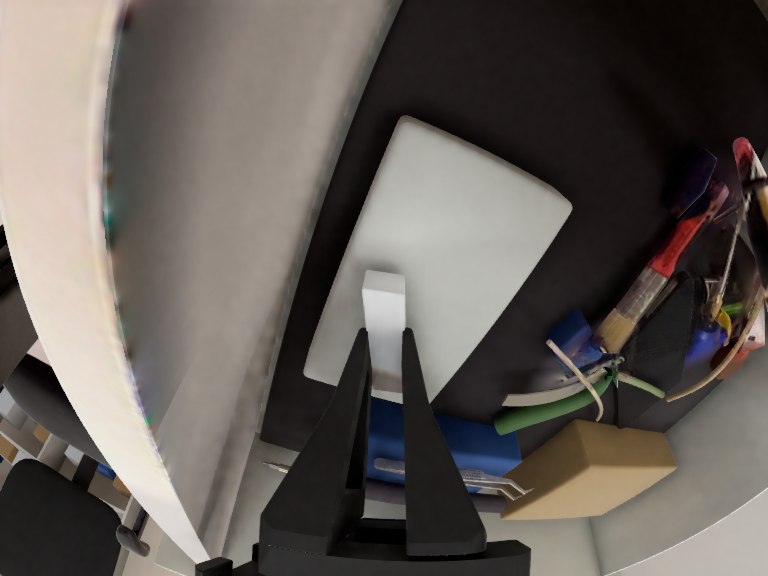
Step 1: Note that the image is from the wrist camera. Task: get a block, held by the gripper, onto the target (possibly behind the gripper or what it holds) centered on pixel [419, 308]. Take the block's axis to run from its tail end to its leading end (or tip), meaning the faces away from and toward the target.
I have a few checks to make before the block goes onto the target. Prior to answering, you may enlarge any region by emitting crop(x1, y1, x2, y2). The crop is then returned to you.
crop(220, 0, 680, 460)
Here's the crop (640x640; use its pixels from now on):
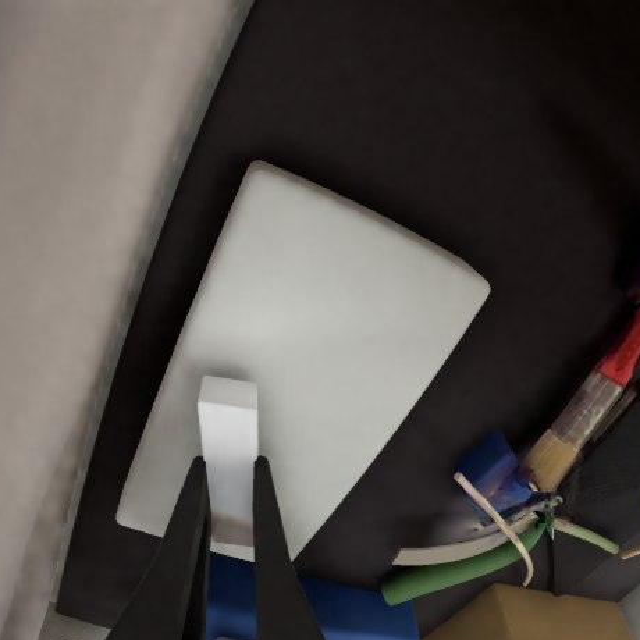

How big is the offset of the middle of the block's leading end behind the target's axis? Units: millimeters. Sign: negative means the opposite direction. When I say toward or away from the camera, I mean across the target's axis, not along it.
5.3

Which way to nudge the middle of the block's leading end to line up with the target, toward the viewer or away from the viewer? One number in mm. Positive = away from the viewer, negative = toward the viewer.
-5.3

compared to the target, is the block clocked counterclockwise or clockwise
counterclockwise

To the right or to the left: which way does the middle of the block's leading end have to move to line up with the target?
Right

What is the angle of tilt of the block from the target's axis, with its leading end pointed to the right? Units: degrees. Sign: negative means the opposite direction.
0.8

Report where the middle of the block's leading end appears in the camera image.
(234, 454)

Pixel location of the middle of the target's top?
(276, 429)

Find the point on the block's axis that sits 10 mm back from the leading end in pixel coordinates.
(232, 477)

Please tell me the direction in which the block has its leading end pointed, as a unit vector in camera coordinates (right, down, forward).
[0.06, -0.56, 0.83]

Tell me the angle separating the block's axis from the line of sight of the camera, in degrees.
40.6°

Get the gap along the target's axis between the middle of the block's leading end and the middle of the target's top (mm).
5.1 mm

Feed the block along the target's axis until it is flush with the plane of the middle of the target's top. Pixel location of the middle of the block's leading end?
(234, 443)
